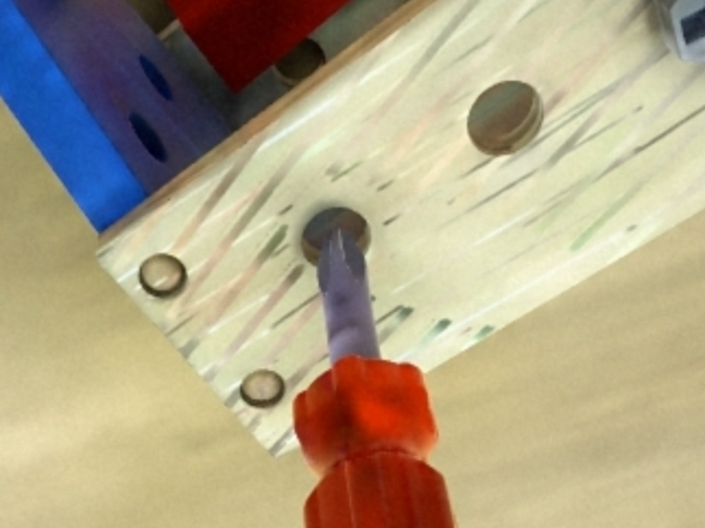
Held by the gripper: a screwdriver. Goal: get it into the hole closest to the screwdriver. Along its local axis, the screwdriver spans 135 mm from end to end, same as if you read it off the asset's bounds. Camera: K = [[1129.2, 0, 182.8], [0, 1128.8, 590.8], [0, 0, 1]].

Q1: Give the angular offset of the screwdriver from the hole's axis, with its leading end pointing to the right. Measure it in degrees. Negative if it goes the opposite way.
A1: 1
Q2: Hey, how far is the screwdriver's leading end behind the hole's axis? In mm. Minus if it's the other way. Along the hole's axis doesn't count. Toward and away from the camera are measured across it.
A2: -3.5
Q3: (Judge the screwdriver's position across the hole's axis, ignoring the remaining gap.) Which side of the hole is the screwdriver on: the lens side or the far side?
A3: the lens side
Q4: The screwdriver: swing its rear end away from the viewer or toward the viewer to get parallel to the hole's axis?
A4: toward
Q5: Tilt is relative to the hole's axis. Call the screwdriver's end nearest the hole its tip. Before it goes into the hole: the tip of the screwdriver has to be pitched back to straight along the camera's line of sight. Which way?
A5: Away from the lens
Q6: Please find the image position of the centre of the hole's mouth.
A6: (336, 240)
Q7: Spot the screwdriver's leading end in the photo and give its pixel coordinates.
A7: (337, 236)
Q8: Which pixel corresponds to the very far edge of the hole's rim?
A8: (341, 270)
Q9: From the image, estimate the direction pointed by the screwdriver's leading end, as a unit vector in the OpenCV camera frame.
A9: [0.01, -0.76, 0.65]
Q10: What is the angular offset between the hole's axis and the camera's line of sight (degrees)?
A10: 27 degrees
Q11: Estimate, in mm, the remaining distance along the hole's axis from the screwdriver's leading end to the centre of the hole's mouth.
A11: 5.1 mm
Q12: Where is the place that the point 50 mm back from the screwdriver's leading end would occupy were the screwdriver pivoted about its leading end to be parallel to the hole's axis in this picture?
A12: (360, 367)
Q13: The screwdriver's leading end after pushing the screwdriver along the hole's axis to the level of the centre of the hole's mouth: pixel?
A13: (335, 225)
